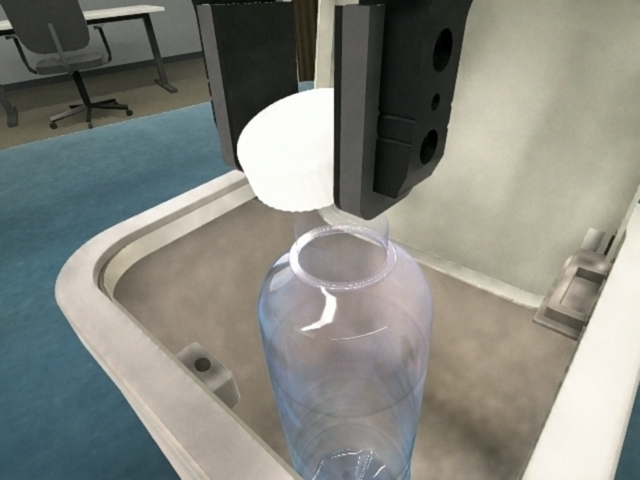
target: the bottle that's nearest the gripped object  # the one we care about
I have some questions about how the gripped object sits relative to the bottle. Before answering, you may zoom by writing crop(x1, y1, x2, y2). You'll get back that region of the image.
crop(130, 40, 450, 360)
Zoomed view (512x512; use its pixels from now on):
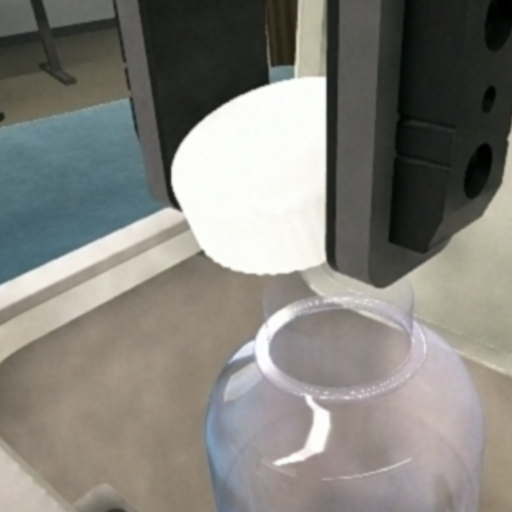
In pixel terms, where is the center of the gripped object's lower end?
(294, 198)
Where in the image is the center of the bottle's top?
(339, 339)
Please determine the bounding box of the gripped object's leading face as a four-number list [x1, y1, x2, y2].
[196, 134, 400, 276]
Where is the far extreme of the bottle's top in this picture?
(334, 292)
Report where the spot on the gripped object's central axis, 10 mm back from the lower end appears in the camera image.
(275, 142)
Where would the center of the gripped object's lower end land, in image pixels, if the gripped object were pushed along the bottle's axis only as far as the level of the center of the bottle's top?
(307, 346)
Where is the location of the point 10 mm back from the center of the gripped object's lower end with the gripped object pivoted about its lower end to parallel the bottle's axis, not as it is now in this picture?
(289, 132)
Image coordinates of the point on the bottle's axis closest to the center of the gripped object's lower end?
(333, 191)
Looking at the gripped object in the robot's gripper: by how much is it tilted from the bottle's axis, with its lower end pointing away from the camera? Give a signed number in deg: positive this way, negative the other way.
13
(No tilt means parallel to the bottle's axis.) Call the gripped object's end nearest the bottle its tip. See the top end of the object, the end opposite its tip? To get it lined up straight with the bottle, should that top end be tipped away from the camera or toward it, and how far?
Away from the camera, 13 degrees.
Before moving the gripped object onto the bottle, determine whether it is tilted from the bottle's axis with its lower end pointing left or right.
Right
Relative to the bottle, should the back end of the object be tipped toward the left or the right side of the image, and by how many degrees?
Toward the right side, 11 degrees
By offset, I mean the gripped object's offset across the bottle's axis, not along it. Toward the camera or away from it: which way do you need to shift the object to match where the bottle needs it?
Away
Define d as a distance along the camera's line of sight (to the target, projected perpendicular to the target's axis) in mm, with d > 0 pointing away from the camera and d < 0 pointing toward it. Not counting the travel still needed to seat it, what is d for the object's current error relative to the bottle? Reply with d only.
-1.5
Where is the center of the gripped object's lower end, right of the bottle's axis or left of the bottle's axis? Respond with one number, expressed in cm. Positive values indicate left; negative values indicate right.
0.58
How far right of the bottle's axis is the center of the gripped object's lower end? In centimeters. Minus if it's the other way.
-0.58
